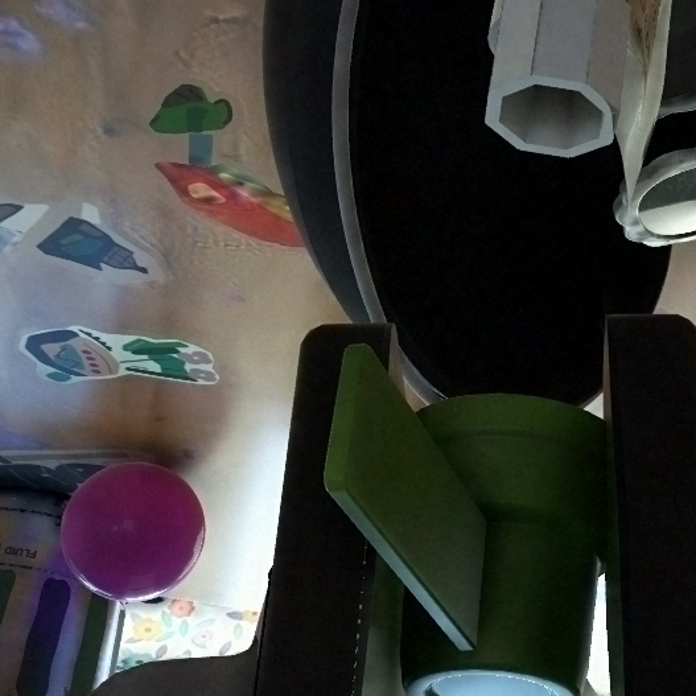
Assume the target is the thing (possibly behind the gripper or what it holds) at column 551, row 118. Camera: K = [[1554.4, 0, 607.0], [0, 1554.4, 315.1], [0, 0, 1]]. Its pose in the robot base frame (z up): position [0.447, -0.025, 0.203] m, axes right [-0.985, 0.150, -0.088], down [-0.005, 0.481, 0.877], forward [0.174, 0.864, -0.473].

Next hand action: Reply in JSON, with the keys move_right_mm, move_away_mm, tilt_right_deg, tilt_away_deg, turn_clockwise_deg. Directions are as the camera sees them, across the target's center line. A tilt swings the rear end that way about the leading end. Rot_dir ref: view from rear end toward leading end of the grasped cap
{"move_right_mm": -0.3, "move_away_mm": 3.5, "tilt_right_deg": -2, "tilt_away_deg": 4, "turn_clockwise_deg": 0}
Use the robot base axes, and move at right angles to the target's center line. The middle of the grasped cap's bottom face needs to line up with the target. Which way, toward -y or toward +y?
+y
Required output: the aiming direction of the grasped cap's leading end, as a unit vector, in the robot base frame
[0.04, 0.06, -1.00]
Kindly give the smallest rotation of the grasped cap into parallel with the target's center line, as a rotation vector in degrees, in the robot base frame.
[-3, 2, 0]
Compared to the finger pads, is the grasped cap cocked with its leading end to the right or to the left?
right
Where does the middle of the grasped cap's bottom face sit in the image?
(513, 445)
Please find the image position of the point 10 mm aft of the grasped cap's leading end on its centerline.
(501, 565)
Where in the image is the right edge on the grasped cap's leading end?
(629, 456)
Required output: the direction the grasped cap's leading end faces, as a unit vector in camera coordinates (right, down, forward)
[0.05, -0.85, 0.53]
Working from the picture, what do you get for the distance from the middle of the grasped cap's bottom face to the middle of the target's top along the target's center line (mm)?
33.4 mm
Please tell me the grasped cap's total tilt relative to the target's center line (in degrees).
4°
